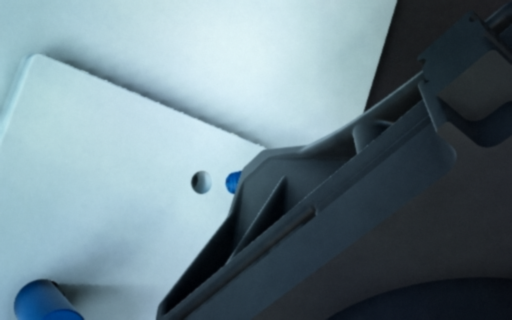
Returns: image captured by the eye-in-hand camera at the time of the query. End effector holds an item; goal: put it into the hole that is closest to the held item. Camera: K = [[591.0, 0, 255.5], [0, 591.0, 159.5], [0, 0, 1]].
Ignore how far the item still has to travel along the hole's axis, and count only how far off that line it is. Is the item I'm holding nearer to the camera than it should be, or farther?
It's farther than it should be.
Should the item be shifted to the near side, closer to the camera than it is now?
Yes
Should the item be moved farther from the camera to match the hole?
No
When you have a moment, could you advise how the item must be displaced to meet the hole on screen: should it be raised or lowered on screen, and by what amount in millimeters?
Lowered, 1.7 mm
